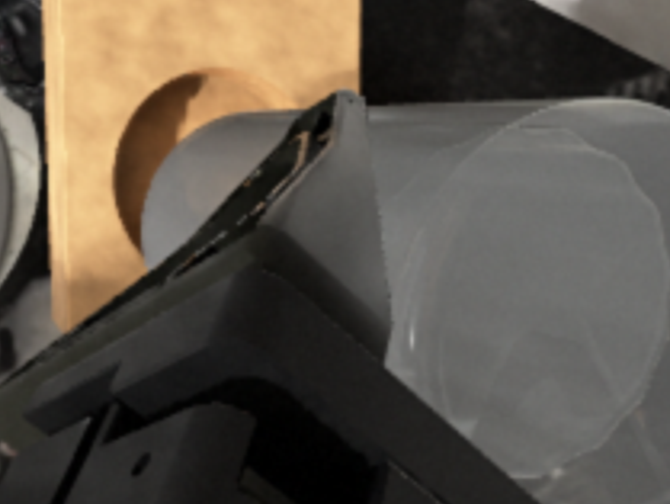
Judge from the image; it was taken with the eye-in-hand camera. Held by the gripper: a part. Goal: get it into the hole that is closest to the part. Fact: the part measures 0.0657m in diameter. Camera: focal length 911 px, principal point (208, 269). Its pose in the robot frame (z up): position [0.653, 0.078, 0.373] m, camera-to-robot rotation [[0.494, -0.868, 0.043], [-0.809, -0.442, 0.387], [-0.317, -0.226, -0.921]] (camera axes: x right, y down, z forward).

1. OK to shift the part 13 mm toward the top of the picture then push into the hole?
Yes. It's already straight, so go ahead.

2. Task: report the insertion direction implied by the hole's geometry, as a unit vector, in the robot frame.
[0.00, 0.65, -0.76]

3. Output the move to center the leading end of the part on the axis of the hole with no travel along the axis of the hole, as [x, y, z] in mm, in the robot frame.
[13.0, 2.6, 2.2]

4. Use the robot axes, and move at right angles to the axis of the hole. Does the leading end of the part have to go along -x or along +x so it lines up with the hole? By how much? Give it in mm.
+x, 13 mm

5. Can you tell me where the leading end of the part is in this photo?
(254, 229)

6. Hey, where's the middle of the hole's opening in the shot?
(221, 179)

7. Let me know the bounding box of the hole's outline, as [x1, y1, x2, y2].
[112, 67, 322, 288]

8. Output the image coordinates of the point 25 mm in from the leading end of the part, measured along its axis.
(287, 239)

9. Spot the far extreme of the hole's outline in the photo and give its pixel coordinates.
(321, 195)

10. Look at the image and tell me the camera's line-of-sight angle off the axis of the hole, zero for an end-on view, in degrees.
17°

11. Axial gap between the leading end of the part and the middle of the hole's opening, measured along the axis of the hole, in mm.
Unclear at this size: about 30 to 61 mm. A closer look would help.

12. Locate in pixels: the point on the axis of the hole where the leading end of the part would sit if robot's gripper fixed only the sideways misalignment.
(267, 183)

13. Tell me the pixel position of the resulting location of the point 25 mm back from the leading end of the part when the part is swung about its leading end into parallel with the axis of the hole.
(287, 237)

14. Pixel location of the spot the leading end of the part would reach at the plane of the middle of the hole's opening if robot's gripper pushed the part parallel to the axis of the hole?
(210, 219)
